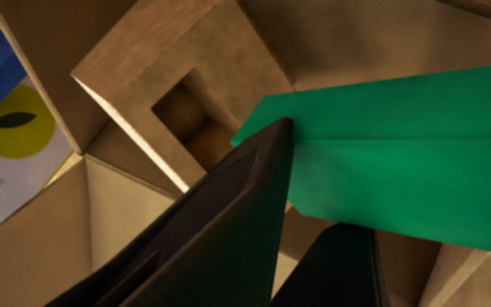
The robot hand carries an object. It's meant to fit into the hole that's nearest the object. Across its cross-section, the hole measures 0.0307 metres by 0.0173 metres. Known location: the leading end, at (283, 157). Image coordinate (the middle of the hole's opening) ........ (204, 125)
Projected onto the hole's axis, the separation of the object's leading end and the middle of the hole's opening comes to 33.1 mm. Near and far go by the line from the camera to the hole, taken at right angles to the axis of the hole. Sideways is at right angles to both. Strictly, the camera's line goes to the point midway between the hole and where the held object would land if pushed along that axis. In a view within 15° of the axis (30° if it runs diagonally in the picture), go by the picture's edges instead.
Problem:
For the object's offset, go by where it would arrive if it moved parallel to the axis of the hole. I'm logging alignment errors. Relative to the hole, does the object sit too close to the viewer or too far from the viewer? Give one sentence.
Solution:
It sits too far from the viewer.
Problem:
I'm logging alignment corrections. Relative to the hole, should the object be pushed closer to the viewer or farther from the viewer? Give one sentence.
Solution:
It should be pushed closer to the viewer.
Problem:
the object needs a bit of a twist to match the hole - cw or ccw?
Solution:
cw
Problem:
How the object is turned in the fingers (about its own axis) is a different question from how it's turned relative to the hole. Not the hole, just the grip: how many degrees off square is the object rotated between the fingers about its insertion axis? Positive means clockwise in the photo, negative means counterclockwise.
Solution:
-3°
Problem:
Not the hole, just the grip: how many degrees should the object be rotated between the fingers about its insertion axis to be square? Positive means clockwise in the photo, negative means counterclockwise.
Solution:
3°
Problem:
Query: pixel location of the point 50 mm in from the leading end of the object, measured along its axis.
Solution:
(465, 164)
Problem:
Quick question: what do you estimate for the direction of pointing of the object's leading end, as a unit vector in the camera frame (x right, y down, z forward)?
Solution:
[-0.53, -0.02, 0.85]
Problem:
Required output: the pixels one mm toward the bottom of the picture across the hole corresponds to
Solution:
3.4
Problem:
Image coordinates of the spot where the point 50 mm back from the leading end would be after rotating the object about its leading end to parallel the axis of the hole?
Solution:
(449, 244)
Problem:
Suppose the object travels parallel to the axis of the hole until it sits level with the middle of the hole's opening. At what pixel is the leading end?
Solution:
(222, 125)
